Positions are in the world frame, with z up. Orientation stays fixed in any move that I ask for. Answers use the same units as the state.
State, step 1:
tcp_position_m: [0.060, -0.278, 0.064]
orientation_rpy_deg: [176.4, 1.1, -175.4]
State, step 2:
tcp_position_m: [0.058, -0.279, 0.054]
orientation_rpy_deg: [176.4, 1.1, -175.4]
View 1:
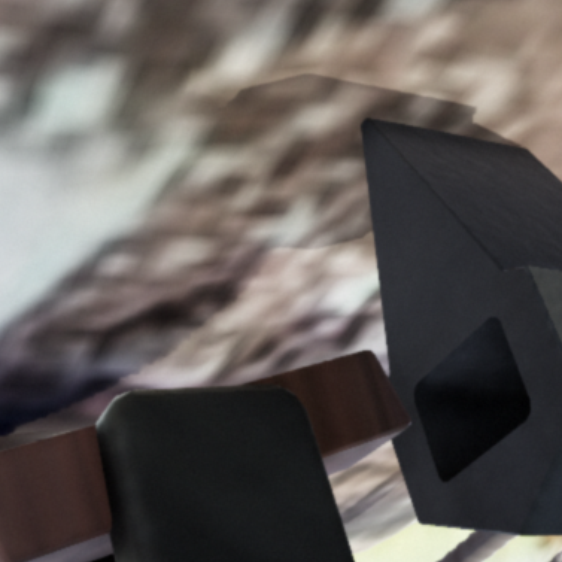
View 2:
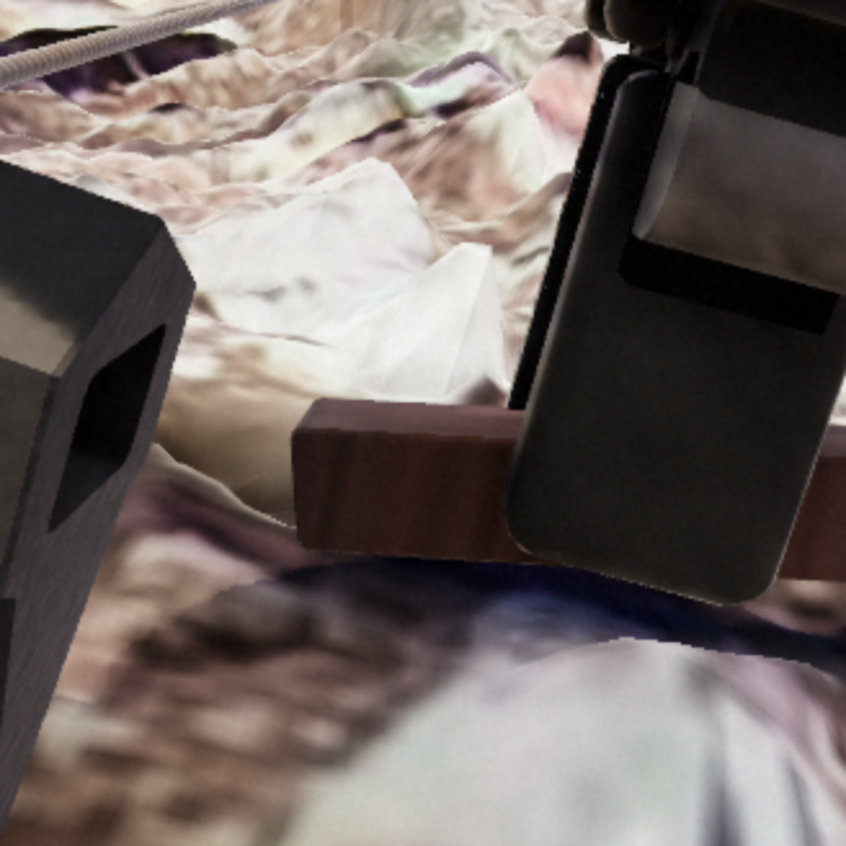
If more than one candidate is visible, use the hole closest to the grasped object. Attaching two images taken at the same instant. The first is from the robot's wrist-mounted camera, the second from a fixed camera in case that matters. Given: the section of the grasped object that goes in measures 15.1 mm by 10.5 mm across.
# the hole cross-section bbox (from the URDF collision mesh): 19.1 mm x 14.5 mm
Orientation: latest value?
[176.4, 1.1, -175.4]
